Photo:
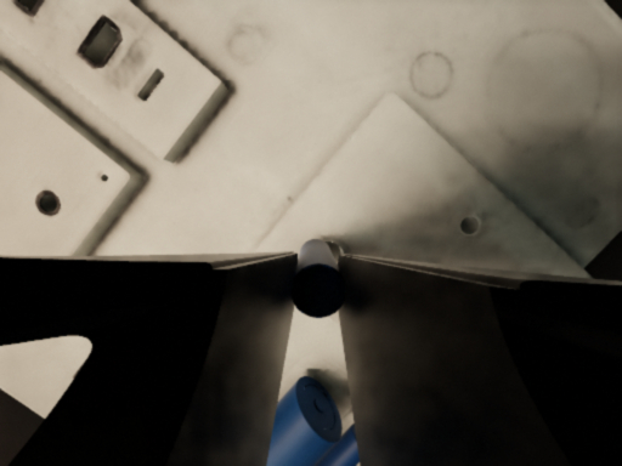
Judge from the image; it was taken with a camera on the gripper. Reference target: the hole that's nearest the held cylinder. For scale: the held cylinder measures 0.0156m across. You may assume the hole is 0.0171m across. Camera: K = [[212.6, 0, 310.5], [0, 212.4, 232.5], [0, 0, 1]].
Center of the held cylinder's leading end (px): (315, 254)
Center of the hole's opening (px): (327, 258)
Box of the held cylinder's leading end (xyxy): [299, 238, 330, 269]
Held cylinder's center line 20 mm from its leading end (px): (316, 264)
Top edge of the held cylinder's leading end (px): (315, 238)
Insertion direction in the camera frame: [-0.01, -0.10, 0.99]
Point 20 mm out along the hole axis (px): (331, 268)
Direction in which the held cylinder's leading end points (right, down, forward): [0.00, -0.11, 0.99]
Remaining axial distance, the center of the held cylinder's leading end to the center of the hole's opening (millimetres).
Unclear when looking along the axis: about 0 to 4 mm. A side view would settle it.
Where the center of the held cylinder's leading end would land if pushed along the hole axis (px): (315, 253)
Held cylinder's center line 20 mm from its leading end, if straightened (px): (316, 263)
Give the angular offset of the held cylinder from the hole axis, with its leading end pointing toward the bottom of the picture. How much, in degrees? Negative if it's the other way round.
-1
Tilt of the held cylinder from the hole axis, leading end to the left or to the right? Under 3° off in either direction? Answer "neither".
neither
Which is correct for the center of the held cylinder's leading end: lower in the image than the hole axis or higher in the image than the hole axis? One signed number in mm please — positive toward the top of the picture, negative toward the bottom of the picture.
2.4
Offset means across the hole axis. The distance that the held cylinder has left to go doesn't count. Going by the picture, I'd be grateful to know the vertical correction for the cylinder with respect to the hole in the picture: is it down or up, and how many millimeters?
Down, 2.4 mm
